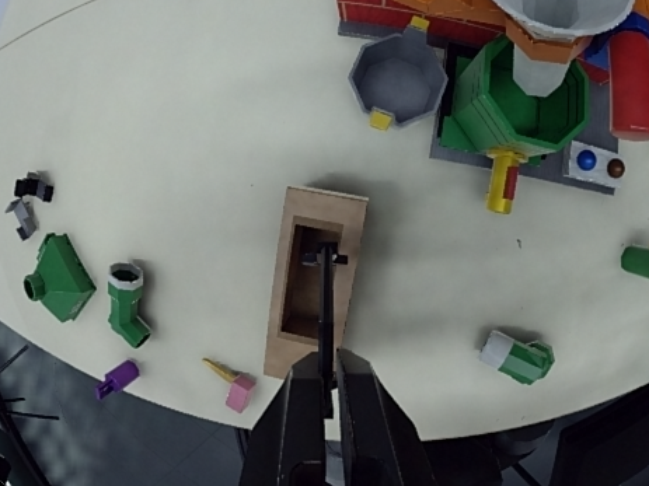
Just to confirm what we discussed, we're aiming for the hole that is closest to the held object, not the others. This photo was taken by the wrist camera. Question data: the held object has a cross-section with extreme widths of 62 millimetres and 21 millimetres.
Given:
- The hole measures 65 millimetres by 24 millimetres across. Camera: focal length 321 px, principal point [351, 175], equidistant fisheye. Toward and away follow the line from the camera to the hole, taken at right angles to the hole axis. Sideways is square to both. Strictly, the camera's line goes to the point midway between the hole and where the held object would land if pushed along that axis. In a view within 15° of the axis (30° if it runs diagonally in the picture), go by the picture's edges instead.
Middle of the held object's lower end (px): [323, 318]
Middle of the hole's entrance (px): [307, 285]
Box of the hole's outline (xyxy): [280, 223, 339, 340]
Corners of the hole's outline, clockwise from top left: [295, 223], [339, 232], [320, 340], [280, 331]
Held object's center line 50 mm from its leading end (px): [324, 331]
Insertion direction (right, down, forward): [0.05, 0.03, 1.00]
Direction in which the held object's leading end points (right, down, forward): [-0.09, 0.35, 0.93]
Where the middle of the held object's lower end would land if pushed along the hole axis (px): [328, 304]
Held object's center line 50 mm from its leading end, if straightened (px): [303, 372]
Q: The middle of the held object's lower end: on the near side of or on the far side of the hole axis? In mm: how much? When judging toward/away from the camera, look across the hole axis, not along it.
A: Far side, 6 mm
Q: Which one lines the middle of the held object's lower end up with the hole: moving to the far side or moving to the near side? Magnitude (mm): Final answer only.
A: Near side, 6 mm
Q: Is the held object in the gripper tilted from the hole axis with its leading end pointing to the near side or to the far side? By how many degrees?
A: Far side, 21°
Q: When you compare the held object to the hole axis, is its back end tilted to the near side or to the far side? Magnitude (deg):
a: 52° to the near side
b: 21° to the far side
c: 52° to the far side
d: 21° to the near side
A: d
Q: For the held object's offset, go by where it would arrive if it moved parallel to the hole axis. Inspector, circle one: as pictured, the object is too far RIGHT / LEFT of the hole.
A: Right
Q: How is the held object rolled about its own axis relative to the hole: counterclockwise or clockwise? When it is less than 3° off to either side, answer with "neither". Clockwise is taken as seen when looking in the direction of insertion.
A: Counterclockwise
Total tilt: 21°
